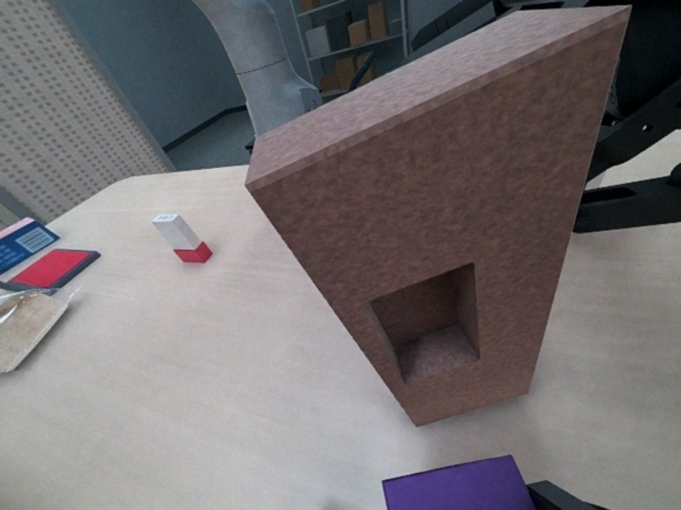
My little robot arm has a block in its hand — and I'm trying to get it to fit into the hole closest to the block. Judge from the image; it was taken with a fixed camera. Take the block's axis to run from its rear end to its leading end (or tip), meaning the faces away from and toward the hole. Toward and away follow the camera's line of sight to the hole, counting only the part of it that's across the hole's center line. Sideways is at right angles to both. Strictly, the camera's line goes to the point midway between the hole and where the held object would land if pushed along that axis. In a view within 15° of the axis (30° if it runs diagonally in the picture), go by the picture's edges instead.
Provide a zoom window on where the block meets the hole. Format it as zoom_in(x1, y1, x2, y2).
zoom_in(260, 150, 620, 510)
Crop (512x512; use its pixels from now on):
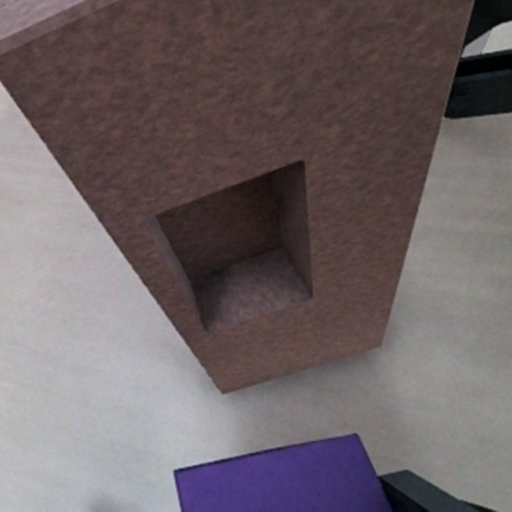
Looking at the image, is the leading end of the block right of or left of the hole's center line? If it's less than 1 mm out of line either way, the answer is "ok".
Left
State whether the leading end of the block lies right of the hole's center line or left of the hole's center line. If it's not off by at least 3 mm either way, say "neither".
Left
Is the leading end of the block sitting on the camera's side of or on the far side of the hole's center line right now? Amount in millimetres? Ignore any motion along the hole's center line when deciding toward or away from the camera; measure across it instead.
Far side, 22 mm
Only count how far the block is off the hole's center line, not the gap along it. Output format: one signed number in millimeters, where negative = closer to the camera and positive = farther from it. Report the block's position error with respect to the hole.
22
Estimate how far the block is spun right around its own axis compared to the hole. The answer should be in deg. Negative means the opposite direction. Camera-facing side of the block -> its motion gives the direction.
13
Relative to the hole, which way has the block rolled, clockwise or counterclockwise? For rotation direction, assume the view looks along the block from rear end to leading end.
Clockwise
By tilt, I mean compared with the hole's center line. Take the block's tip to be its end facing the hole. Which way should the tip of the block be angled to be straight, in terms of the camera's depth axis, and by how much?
Away from the camera, 8°
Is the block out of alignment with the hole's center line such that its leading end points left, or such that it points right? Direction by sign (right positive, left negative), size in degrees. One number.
3
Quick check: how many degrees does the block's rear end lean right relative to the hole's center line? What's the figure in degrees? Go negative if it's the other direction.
-3
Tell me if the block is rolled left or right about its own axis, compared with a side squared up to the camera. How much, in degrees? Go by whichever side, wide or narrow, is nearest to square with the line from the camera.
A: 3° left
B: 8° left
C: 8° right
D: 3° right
C
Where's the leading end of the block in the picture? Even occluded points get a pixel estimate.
x=241, y=456
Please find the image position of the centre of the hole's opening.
x=243, y=266
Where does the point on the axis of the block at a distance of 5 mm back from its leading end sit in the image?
x=249, y=484
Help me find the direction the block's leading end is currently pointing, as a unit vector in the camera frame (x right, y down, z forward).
[-0.16, -0.75, 0.64]
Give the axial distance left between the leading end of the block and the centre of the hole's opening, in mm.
31 mm
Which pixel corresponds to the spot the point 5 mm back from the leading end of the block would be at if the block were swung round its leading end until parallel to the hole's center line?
x=250, y=484
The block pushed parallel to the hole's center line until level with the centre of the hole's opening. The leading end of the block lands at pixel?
x=197, y=321
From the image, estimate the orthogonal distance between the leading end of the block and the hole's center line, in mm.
28 mm
